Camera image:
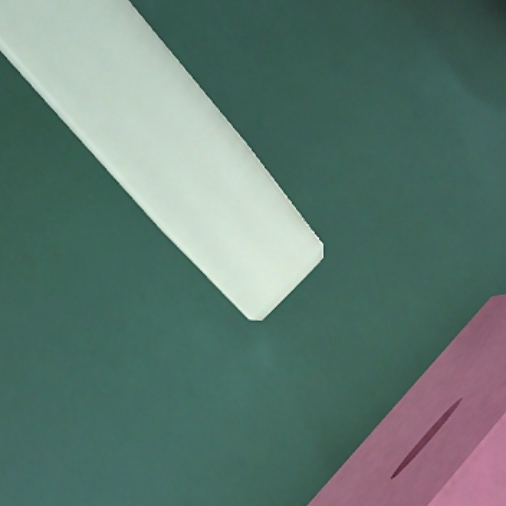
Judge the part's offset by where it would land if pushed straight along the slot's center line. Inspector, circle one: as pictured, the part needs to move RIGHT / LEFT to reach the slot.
Left
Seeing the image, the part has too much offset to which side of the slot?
The right
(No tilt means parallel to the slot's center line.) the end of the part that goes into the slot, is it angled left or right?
left
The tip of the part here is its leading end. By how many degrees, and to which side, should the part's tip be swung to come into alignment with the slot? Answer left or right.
2 degrees, right
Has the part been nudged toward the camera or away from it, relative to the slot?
Toward it
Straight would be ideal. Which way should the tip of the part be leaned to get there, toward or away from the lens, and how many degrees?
Toward the lens, 8°
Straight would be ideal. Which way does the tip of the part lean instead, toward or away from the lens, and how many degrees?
Away from the lens, 8°
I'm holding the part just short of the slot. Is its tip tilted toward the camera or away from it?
Away from the camera.
